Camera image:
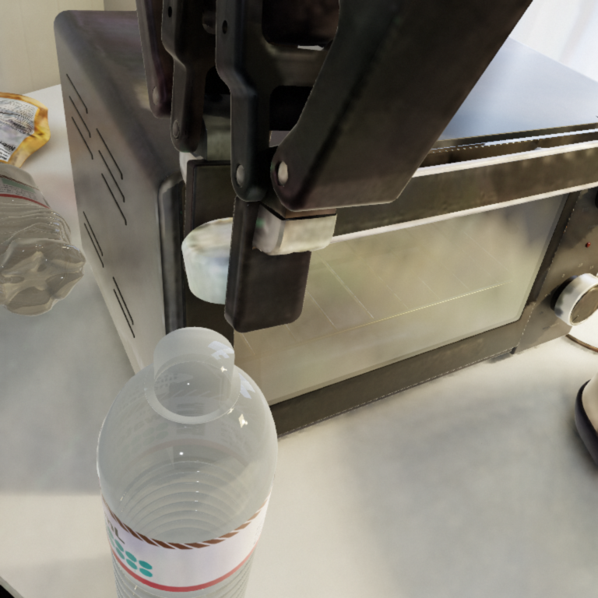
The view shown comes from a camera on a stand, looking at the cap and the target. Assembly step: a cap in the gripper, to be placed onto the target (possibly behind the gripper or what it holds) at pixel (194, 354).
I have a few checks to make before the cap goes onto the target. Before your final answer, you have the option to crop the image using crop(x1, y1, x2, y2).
crop(110, 220, 340, 450)
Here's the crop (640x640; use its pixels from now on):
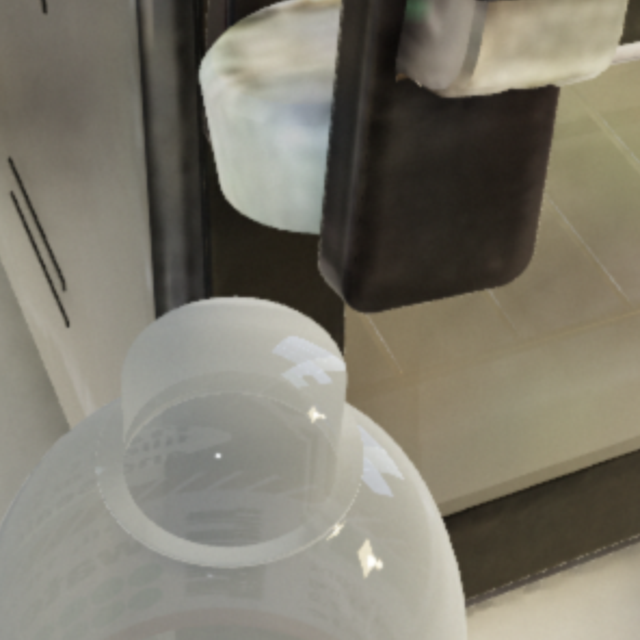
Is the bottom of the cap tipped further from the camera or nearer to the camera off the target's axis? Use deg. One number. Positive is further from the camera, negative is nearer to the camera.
-8
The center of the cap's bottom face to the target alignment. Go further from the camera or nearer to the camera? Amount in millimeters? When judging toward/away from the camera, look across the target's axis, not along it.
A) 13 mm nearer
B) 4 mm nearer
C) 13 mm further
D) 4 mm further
A
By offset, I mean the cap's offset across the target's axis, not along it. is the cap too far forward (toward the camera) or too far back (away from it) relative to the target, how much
too far back, 13 mm
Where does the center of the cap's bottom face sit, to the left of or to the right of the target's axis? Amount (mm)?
10 mm right
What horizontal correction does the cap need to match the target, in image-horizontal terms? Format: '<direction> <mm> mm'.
left 10 mm
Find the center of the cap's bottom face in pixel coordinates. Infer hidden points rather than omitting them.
[347, 160]
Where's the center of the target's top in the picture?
[235, 375]
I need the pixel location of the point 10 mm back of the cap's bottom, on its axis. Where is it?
[335, 78]
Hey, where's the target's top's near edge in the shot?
[226, 463]
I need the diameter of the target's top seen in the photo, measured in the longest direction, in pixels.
225
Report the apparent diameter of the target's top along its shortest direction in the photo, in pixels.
165
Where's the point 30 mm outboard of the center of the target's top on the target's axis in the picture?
[245, 162]
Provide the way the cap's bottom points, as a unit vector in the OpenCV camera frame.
[0.05, 0.82, 0.57]
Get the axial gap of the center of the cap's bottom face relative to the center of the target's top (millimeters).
21
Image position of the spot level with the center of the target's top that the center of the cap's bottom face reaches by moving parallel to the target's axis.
[333, 297]
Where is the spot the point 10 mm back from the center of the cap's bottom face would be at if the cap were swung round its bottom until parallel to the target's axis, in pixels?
[354, 86]
